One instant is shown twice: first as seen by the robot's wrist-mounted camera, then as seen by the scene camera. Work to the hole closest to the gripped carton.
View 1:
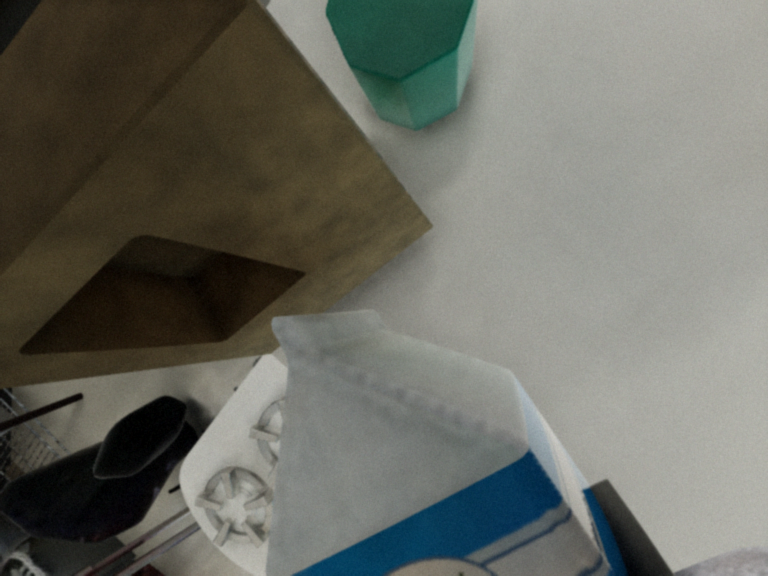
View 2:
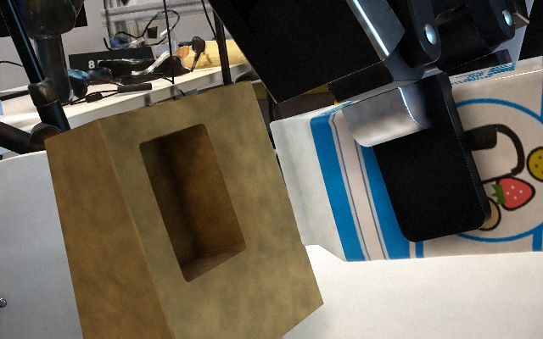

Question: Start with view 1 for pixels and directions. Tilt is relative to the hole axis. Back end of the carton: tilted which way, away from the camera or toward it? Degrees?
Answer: Away from the camera, 4°
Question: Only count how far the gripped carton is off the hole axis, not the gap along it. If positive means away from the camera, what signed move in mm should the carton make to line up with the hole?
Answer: +7 mm
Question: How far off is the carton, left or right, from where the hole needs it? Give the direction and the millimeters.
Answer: 22 mm right
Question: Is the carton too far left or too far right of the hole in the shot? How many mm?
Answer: Right, 22 mm
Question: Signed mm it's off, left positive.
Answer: -22 mm
